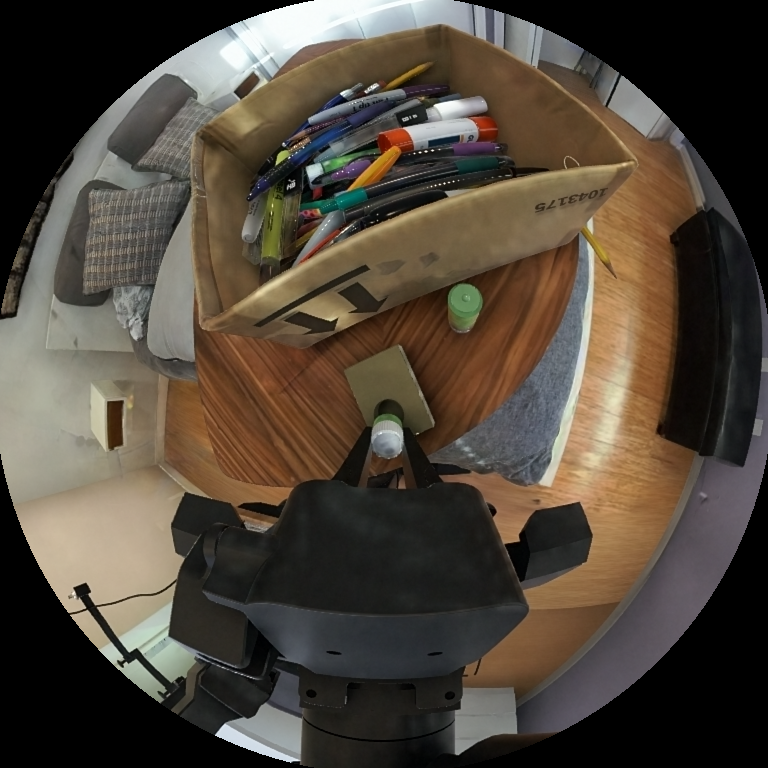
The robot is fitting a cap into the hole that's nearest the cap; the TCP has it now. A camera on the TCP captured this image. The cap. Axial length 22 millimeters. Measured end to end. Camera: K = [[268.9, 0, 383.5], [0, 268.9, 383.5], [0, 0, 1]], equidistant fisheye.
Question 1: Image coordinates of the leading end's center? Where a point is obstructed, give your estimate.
[387, 426]

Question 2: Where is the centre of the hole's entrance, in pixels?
[388, 415]

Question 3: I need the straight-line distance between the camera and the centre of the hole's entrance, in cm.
17.7 cm

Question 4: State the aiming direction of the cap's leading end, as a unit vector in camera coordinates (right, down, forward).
[0.02, -0.39, 0.92]

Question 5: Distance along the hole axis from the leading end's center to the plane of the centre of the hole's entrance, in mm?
Unclear from nearly end-on: about 0 to 15 mm. A look from the side would settle it.

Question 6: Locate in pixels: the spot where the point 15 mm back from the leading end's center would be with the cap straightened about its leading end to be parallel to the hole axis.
[382, 431]

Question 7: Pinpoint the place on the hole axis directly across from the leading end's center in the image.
[386, 416]

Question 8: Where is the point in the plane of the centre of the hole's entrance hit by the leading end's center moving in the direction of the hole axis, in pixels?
[389, 424]

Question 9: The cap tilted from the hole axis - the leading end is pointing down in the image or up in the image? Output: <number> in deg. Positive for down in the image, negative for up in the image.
-20

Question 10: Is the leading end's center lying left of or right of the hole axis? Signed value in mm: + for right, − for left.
0.5

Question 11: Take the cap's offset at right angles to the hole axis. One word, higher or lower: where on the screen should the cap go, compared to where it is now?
higher

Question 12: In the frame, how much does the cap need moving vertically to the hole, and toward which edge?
6.6 mm, toward the top edge
